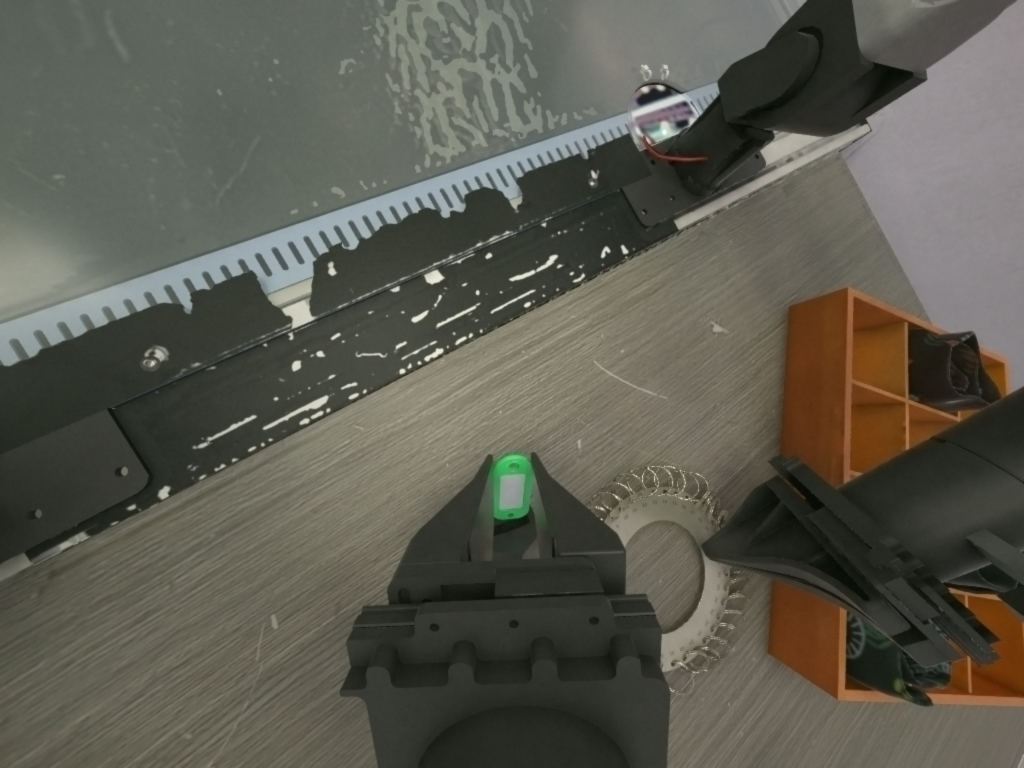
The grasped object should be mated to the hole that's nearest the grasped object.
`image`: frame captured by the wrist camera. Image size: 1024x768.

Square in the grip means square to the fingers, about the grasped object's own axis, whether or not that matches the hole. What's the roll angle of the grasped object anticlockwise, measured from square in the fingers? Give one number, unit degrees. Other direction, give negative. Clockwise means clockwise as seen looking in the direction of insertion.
7

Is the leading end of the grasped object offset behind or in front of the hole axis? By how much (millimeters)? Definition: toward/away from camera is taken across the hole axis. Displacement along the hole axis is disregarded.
3.0 mm in front

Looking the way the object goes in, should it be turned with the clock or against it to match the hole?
Against it

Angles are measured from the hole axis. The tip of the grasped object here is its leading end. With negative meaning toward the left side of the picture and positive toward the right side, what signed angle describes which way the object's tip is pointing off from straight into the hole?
-5°

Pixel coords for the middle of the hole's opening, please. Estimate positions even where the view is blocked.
(509, 525)

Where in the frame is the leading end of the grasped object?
(510, 517)

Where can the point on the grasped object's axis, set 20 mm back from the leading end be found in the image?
(511, 495)

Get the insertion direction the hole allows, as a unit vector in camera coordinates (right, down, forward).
[0.05, 0.86, 0.50]

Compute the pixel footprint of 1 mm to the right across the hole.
1.6

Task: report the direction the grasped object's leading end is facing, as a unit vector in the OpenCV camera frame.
[-0.04, 0.86, 0.50]

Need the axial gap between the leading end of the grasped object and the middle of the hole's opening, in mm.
11.7

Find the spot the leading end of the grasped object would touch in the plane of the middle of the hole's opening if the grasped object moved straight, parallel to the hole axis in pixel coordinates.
(511, 529)
